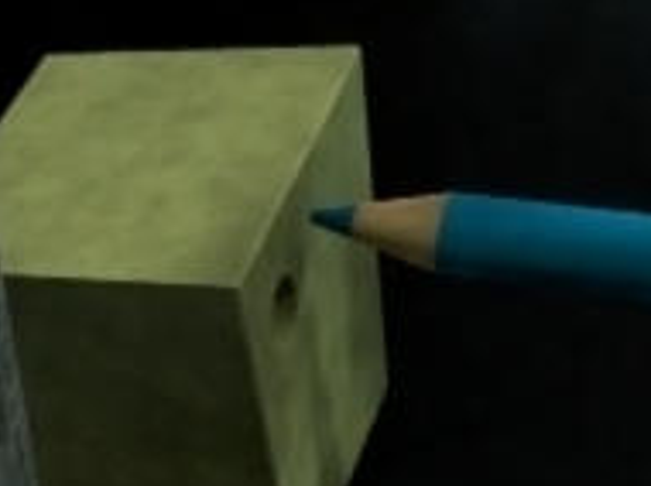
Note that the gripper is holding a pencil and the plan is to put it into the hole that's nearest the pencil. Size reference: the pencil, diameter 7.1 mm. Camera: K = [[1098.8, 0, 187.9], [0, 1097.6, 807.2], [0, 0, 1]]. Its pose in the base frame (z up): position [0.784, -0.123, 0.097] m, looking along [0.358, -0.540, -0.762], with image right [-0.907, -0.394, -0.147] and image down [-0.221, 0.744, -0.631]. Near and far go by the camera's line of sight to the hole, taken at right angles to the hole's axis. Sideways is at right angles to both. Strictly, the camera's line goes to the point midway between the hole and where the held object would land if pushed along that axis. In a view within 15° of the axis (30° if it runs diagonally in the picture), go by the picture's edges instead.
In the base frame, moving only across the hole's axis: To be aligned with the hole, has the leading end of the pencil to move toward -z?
yes
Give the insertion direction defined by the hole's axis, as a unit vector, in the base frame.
[1.00, 0.00, 0.00]
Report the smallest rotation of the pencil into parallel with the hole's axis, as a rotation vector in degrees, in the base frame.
[0, 3, 4]
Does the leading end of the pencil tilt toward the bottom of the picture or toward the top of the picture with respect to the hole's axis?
up
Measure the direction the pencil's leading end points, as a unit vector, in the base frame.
[1.00, -0.07, 0.06]
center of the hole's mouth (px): (284, 312)
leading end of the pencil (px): (309, 216)
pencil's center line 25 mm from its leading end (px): (552, 247)
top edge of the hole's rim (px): (287, 272)
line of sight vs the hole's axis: 69.9 degrees
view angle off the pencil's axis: 68.7 degrees
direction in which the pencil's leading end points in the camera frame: [-0.89, -0.31, 0.35]
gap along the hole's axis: 2.5 mm
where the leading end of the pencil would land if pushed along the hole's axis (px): (286, 215)
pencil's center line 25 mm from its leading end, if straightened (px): (558, 223)
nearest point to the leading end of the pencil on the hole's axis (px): (306, 313)
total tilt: 5.0 degrees
